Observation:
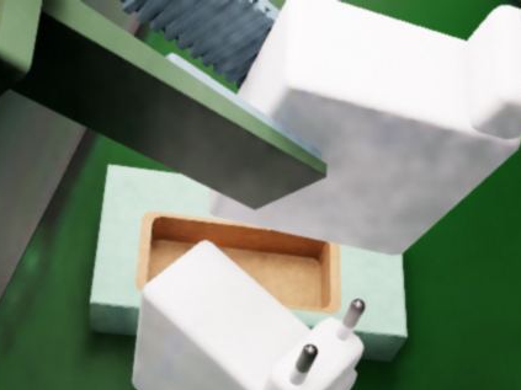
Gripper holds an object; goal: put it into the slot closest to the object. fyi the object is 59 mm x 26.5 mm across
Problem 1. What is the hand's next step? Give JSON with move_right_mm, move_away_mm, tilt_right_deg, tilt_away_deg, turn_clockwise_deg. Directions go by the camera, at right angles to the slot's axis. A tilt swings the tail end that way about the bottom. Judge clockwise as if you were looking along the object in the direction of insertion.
{"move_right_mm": -13.4, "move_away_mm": 6.7, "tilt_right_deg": -11, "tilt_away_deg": 4, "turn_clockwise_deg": 0}
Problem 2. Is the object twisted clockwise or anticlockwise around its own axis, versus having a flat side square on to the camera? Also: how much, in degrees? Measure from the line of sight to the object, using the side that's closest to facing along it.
anticlockwise, 31°
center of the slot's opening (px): [241, 262]
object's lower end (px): [306, 200]
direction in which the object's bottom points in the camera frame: [-0.35, 0.32, 0.88]
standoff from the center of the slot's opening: 49.7 mm
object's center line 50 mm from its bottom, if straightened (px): [353, 73]
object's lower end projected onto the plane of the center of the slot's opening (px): [274, 290]
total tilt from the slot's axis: 12°
